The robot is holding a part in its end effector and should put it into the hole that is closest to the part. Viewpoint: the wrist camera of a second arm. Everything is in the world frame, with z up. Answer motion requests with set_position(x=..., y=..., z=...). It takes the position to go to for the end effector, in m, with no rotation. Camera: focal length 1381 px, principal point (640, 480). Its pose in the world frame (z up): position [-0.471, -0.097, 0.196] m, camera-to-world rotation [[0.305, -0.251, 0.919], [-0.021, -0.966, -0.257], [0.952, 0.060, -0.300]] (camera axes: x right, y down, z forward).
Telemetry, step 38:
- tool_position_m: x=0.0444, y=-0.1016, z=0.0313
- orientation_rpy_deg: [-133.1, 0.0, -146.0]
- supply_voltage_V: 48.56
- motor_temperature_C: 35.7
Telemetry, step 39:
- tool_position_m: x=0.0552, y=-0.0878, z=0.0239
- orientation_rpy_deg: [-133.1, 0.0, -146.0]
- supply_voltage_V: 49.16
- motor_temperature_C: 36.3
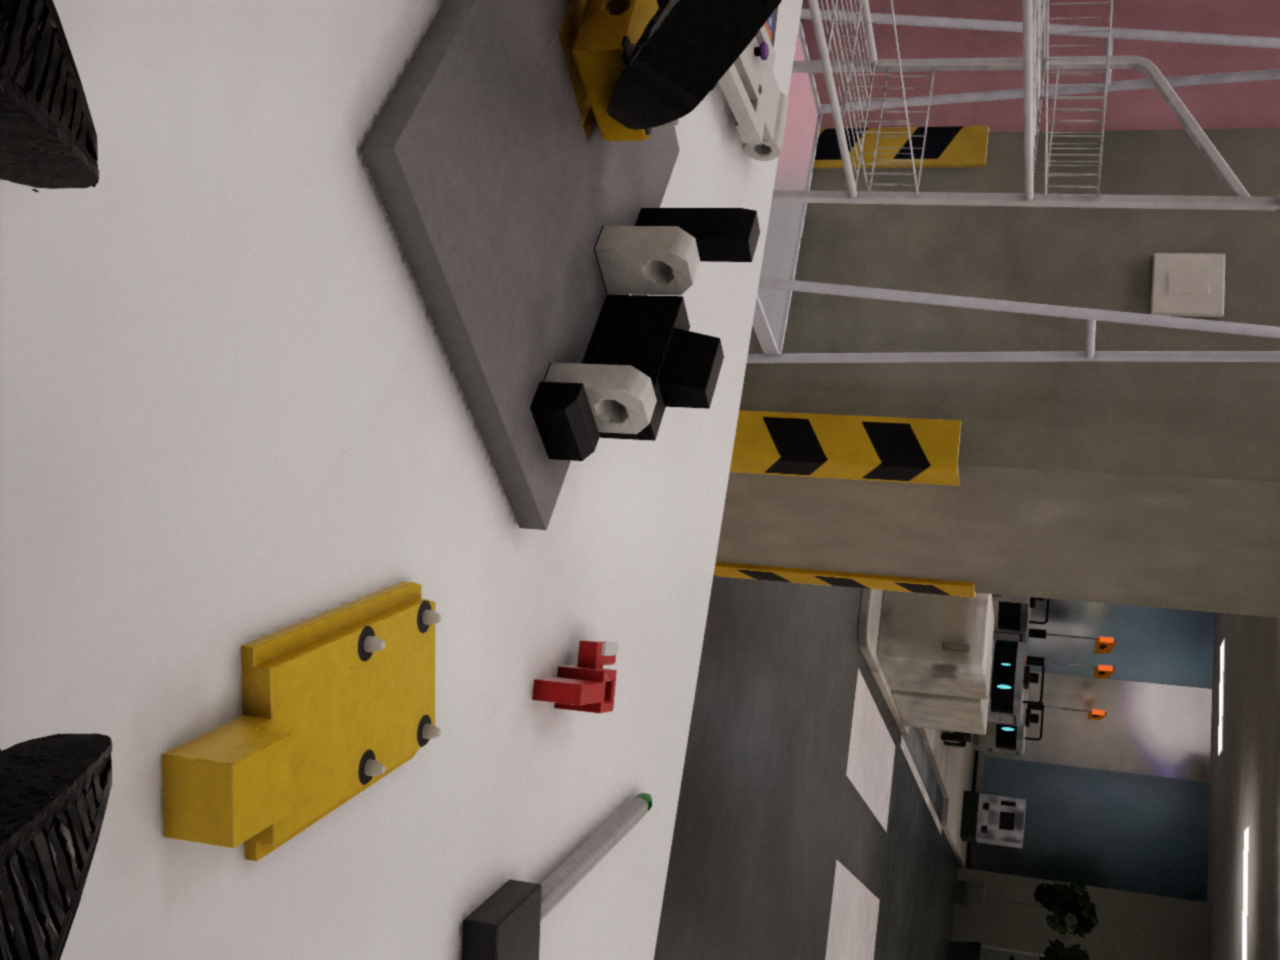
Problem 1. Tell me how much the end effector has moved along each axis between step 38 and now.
x=0.0108, y=0.0138, z=-0.0074
